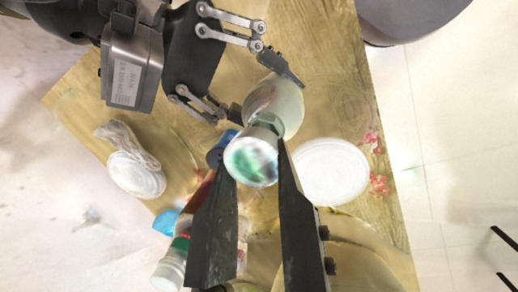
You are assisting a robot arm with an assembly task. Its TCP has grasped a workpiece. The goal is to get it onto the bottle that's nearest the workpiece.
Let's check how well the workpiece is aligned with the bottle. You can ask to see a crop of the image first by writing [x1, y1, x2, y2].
[210, 110, 310, 210]
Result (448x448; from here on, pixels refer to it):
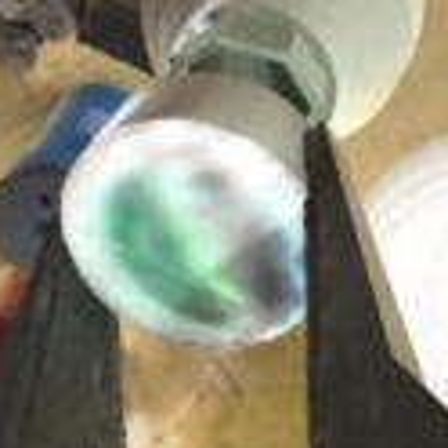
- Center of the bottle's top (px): [238, 118]
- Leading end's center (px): [216, 182]
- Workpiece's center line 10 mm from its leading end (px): [197, 227]
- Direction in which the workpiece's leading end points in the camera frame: [0.21, -0.48, 0.85]
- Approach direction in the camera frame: [0.17, -0.47, 0.86]
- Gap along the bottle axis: 19 mm
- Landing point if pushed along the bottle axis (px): [239, 116]
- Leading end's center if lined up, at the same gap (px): [215, 185]
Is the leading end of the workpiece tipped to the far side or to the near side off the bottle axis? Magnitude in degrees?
1° to the near side
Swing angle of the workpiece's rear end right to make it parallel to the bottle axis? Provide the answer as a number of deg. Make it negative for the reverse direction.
+2
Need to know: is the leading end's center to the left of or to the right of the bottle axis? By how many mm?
0 mm
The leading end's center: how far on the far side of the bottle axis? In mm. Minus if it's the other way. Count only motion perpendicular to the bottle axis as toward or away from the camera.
0
